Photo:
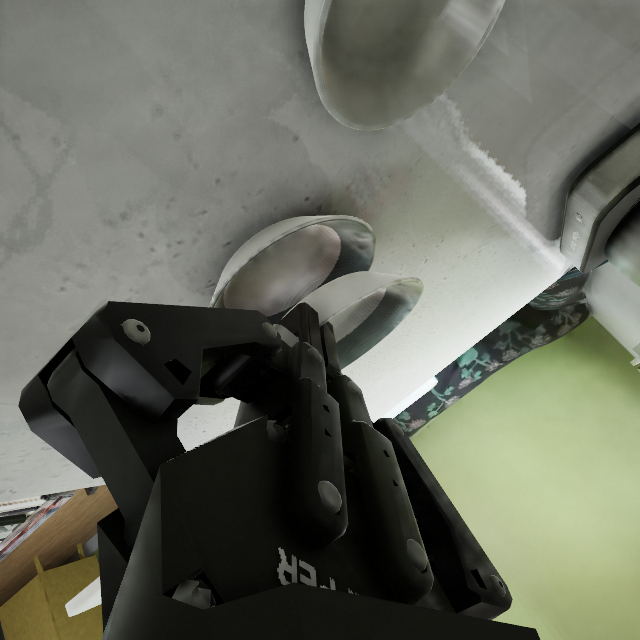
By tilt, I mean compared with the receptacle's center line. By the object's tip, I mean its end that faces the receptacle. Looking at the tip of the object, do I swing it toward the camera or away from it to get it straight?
Away

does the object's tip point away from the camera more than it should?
no

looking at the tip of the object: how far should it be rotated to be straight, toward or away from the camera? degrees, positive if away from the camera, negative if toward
+5.7°

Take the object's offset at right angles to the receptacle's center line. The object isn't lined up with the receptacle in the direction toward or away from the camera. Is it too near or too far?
Too far

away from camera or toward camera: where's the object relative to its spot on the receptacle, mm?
away from camera, 6.1 mm

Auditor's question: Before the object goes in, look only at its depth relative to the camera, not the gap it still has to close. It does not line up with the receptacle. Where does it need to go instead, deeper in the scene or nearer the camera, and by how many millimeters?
Nearer the camera, 6.1 mm

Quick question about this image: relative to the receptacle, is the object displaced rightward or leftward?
It's displaced rightward.

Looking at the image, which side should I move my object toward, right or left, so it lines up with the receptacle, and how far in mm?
Left, 3.6 mm

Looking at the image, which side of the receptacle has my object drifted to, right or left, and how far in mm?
Right, 3.6 mm
